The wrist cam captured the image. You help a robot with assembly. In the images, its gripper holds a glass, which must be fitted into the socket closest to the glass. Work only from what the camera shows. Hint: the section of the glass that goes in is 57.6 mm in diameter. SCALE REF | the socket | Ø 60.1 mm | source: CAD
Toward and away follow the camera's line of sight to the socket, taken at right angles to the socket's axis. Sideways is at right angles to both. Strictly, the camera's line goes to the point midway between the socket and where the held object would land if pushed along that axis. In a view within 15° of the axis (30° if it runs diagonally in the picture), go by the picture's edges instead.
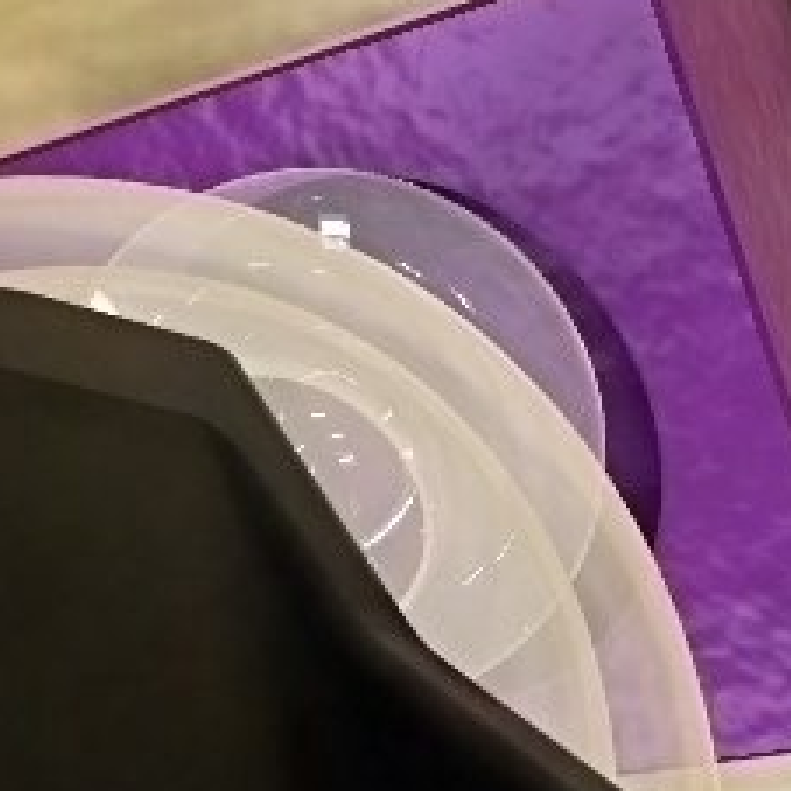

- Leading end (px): (330, 439)
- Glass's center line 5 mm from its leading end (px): (320, 454)
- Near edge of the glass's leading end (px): (535, 264)
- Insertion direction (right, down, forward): [0.37, -0.29, 0.88]
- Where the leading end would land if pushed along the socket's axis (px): (366, 412)
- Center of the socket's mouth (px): (395, 447)

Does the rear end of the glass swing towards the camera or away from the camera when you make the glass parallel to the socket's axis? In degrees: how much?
Away, 14.4 degrees
